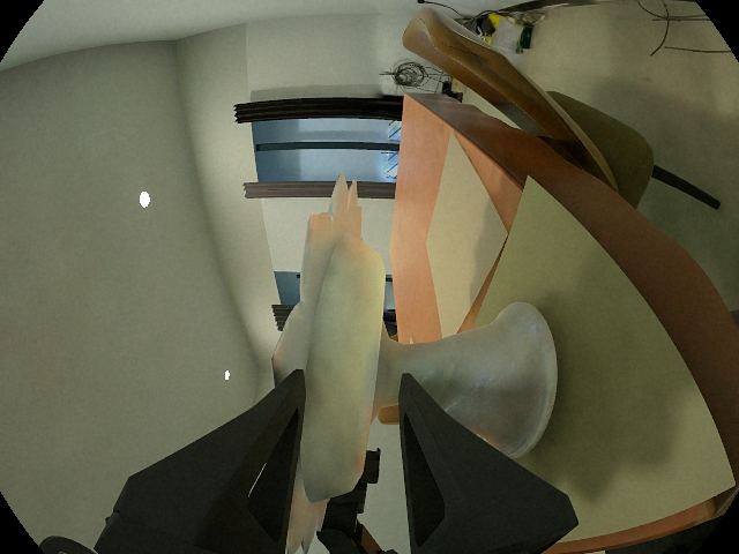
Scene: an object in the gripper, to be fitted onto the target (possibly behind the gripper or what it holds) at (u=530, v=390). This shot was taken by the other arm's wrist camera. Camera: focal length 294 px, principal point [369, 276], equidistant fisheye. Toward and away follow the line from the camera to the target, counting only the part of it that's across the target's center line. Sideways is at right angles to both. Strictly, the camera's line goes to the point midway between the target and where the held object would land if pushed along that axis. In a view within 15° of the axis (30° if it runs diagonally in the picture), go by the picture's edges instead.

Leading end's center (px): [514, 380]
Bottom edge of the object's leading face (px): [508, 457]
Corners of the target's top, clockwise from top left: [527, 174], [736, 485], [494, 547], [459, 354]
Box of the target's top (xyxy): [459, 174, 736, 547]
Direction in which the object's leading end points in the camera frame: [0.99, 0.11, -0.05]
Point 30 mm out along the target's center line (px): [501, 394]
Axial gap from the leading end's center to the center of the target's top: 12.4 mm
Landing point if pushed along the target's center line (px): [525, 379]

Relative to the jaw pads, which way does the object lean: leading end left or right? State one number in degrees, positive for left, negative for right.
-89

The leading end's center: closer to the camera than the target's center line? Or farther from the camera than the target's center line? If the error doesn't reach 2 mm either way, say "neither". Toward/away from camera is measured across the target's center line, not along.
Farther

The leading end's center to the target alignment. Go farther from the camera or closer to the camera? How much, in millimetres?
Closer, 7.0 mm

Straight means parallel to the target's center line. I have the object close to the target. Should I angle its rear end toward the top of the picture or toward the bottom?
Bottom

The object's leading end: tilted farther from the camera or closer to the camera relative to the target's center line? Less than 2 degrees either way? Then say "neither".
Closer
